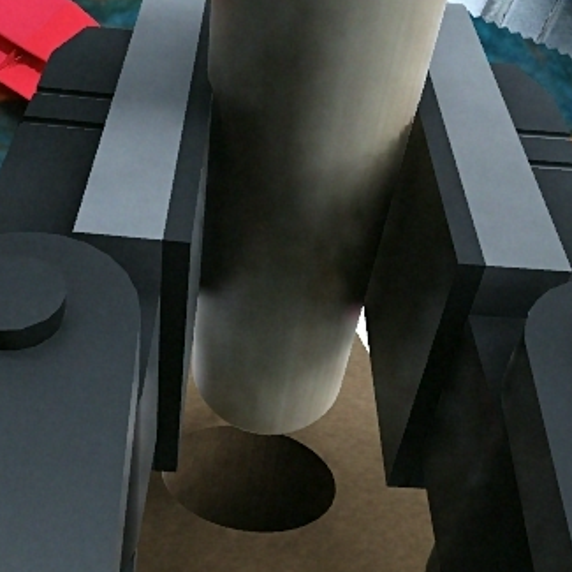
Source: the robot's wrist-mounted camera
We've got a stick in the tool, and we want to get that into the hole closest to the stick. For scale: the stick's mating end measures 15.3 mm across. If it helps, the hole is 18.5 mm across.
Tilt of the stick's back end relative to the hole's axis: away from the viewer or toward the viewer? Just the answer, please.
toward
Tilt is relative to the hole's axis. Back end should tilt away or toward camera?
away
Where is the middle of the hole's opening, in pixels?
(249, 474)
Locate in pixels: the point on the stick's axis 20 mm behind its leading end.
(288, 238)
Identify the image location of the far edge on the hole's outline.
(256, 427)
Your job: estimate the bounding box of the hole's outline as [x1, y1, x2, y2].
[161, 425, 335, 532]
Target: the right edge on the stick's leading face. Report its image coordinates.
(339, 388)
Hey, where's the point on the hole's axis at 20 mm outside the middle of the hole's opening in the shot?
(276, 302)
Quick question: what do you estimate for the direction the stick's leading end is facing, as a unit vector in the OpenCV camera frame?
[-0.09, 0.73, 0.68]
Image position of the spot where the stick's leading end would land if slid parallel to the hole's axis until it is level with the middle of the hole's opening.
(249, 476)
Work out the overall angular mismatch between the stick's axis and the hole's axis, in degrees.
26
